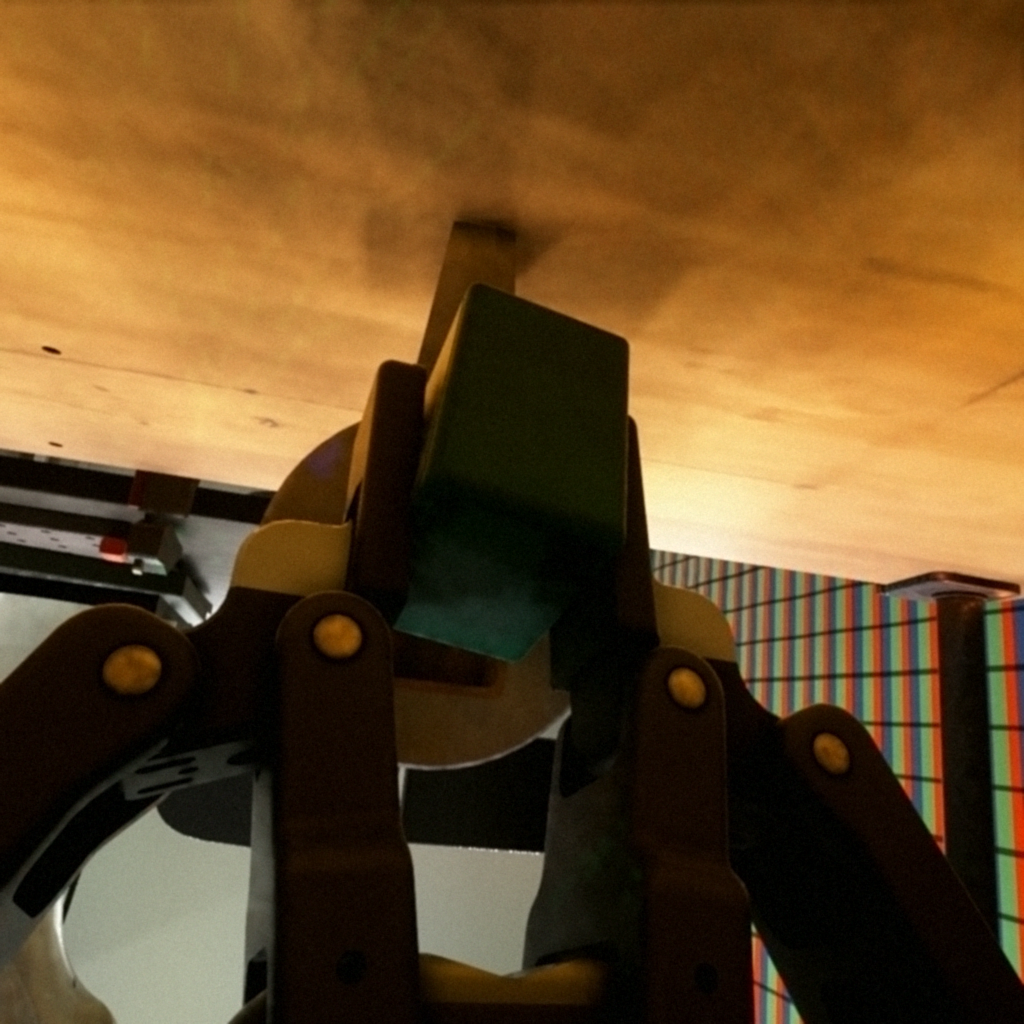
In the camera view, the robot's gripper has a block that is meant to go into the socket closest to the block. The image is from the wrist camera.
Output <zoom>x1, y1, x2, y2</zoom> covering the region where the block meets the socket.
<zoom>260, 240, 770, 750</zoom>
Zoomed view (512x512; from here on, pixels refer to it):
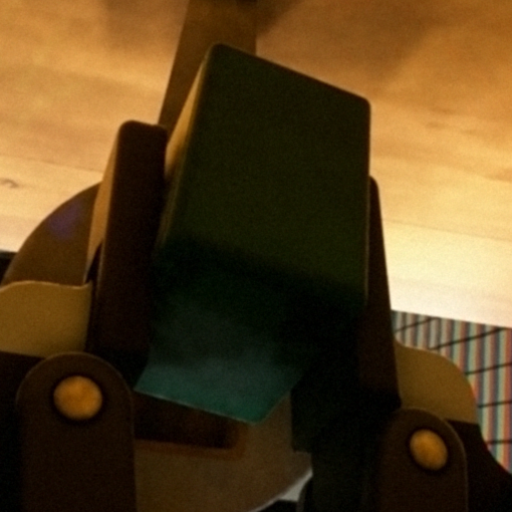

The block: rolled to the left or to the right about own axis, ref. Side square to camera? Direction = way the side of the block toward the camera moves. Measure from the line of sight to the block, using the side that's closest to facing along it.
Right

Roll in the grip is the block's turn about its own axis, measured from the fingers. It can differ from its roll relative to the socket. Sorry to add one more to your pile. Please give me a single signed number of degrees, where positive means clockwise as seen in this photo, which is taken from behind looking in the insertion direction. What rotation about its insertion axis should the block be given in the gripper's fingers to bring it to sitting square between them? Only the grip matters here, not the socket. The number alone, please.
-7

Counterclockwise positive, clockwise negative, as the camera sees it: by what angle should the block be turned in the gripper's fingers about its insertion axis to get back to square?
7°

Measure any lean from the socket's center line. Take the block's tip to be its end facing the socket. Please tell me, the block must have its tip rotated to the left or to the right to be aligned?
To the right.

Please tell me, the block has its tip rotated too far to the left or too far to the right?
Too far to the left.

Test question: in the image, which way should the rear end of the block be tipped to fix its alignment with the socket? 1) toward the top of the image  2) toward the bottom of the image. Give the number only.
2

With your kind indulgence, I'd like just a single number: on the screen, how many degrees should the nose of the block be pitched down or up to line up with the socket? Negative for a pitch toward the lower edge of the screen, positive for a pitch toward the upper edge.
+21°

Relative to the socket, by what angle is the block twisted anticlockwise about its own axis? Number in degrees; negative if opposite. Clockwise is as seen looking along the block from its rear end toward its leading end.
-6

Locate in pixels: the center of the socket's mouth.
(180, 339)

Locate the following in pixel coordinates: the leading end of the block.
(200, 303)

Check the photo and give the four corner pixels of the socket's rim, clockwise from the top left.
(124, 232), (259, 252), (238, 450), (93, 434)

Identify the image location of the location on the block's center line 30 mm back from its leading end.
(268, 187)

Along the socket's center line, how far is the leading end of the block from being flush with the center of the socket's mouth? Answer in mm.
Hard to tell from nearly end-on: probably 21 to 38 mm. A side view would help.

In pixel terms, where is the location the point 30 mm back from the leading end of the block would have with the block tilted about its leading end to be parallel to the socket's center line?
(226, 254)

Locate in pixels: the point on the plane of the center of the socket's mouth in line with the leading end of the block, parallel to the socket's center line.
(181, 338)

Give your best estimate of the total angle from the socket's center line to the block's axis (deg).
24 degrees
